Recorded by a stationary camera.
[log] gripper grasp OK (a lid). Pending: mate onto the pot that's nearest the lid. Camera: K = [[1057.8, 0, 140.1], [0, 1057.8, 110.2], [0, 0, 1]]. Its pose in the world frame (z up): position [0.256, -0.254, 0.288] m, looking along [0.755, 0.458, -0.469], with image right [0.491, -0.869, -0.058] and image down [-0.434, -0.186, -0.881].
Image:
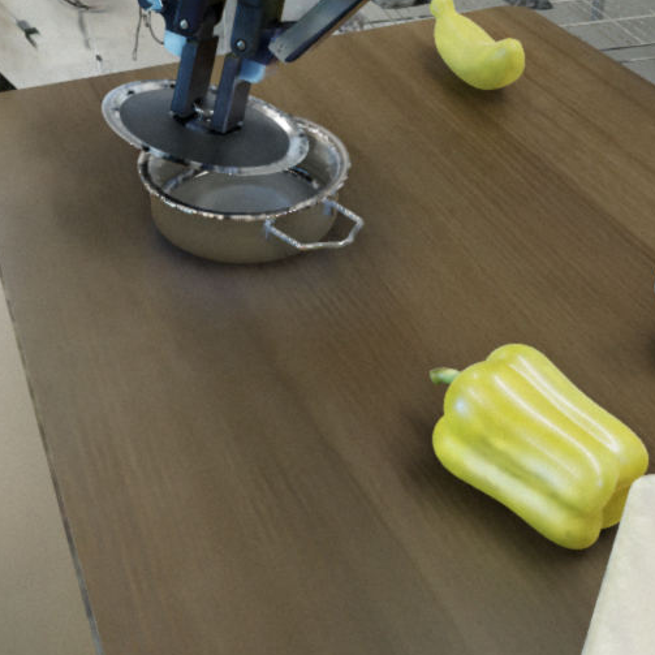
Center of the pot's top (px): (242, 158)
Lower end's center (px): (204, 126)
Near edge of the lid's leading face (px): (205, 174)
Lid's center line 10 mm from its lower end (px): (208, 107)
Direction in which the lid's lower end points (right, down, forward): [-0.17, 0.90, 0.41]
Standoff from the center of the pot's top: 16.3 mm
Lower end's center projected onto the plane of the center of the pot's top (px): (205, 156)
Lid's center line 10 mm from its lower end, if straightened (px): (204, 107)

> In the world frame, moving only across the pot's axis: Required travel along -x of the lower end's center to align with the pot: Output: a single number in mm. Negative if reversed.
-5.5

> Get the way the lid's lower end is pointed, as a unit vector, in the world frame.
[-0.17, 0.17, -0.97]

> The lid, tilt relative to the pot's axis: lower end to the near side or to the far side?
Near side

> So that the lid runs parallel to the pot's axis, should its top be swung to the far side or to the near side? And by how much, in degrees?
4.4° to the near side

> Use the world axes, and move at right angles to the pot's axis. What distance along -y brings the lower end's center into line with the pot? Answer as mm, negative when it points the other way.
16.9

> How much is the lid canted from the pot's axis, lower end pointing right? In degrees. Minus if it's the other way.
-13.2

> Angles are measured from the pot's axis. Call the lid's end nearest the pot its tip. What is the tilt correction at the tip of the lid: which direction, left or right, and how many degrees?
Right, 13.2°

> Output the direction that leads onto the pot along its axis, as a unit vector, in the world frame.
[0.00, 0.00, -1.00]

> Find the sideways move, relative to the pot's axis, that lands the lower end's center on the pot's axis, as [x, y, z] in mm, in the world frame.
[5.5, -16.9, 0.0]

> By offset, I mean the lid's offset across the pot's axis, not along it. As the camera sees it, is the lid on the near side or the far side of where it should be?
the far side

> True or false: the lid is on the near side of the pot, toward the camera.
False
